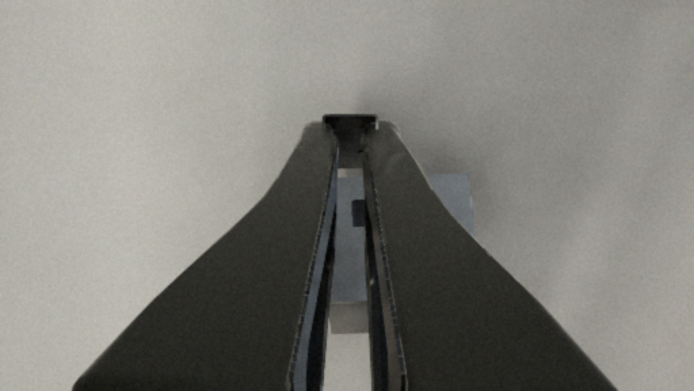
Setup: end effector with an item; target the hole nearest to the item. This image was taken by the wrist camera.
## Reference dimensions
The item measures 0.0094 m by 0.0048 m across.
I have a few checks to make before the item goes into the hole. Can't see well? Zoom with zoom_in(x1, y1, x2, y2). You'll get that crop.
zoom_in(260, 50, 490, 280)
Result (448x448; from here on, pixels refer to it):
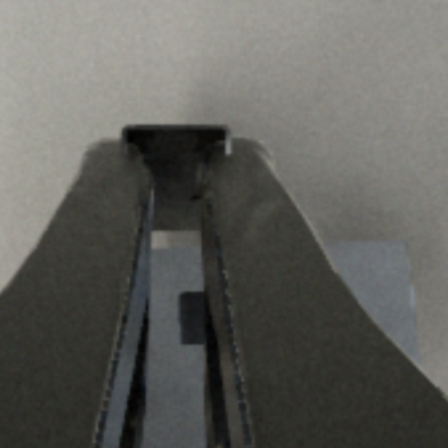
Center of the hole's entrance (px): (229, 316)
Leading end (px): (179, 249)
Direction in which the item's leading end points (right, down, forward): [0.02, 0.38, 0.92]
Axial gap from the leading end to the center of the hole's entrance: 19.6 mm
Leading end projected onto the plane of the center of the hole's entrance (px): (185, 345)
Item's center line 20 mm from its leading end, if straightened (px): (172, 126)
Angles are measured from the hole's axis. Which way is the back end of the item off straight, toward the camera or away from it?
Toward the camera, by 8.4°.
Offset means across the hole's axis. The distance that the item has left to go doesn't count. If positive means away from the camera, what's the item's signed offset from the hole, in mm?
-3.5 mm
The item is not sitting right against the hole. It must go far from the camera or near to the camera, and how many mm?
Far from the camera, by 3.5 mm.
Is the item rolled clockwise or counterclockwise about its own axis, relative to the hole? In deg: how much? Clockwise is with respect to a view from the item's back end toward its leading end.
Clockwise, 1.5 degrees
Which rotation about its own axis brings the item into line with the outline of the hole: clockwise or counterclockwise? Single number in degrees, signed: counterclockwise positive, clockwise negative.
1.5
